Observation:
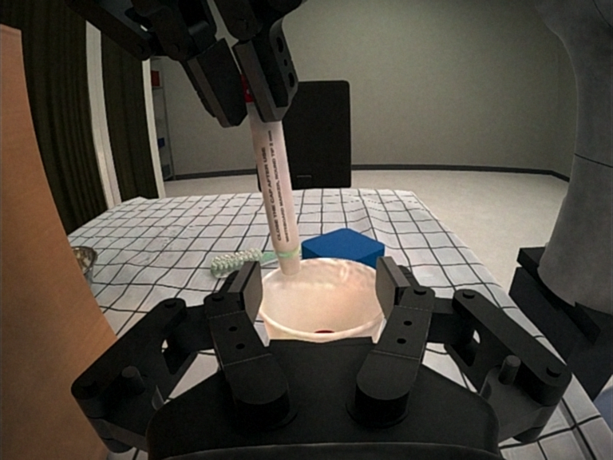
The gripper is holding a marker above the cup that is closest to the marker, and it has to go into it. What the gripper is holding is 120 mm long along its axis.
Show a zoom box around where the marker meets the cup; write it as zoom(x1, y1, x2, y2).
zoom(180, 170, 470, 460)
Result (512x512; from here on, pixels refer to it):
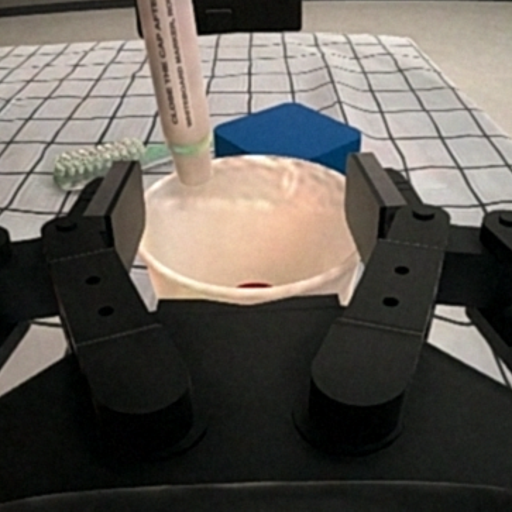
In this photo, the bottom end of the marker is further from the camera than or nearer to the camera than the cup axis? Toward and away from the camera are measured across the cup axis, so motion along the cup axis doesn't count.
Further
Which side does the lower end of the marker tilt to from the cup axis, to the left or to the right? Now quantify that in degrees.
Right, 4.8 degrees
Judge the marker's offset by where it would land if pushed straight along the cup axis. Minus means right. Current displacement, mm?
17.2 mm
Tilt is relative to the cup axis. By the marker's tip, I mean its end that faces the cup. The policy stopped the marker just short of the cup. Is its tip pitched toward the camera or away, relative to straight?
Its tip is pitched away from the camera.
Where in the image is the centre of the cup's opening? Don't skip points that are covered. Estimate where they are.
(252,211)
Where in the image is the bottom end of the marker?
(195,176)
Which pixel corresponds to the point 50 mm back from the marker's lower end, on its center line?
(169,30)
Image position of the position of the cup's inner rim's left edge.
(137,217)
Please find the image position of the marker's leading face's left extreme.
(178,178)
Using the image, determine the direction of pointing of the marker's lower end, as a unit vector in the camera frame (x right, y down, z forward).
[0.13, 0.89, 0.44]
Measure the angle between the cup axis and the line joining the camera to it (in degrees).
55.7 degrees
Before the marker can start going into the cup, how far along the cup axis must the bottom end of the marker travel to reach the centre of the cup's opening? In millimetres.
4.7 mm
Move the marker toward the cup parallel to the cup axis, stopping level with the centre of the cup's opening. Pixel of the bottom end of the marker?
(196,189)
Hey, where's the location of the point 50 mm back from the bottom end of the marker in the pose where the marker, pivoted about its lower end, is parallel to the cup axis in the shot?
(184,26)
